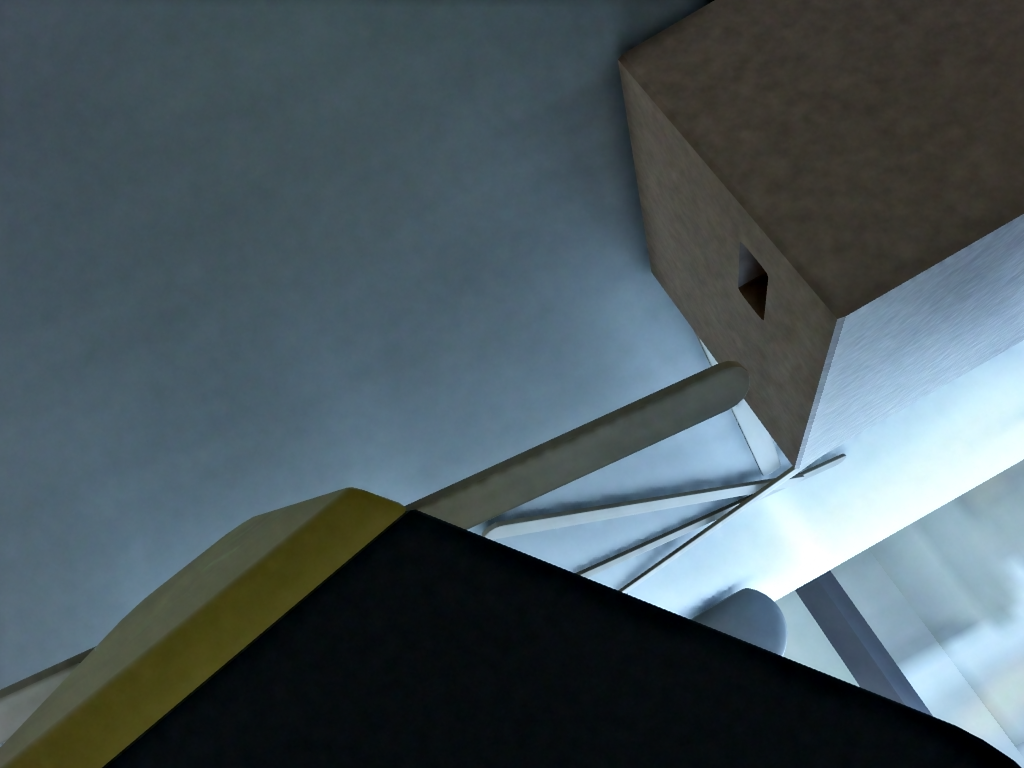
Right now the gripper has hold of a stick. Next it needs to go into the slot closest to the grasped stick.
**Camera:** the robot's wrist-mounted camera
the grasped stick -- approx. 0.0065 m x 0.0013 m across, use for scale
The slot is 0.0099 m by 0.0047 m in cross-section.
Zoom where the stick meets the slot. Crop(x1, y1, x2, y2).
crop(550, 170, 920, 540)
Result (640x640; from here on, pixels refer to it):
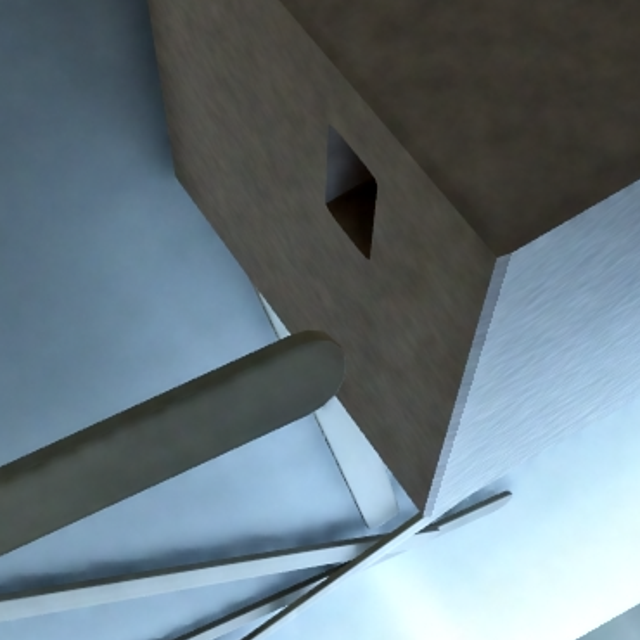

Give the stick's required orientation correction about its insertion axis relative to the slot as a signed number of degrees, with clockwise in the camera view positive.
22°

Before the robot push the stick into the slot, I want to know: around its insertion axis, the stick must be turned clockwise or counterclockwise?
Clockwise

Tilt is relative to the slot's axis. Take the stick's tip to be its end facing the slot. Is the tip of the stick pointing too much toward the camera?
No

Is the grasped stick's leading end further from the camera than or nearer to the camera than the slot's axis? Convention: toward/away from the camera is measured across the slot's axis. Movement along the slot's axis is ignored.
further

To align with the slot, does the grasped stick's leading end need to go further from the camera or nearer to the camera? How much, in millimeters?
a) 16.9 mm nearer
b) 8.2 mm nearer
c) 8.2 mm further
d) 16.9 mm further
b

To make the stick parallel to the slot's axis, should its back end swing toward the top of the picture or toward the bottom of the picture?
down

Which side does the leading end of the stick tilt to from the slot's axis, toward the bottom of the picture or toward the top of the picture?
down

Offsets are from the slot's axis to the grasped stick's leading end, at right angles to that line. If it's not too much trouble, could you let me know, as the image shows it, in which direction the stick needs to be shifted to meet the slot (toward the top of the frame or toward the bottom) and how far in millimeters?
Toward the top of the frame, 8.2 mm

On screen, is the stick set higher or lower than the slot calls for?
lower
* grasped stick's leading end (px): [342, 356]
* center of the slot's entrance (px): [349, 195]
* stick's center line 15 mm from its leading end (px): [128, 454]
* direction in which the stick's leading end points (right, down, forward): [0.91, -0.41, 0.06]
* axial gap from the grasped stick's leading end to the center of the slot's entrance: 3.2 mm
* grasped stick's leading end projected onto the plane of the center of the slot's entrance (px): [386, 330]
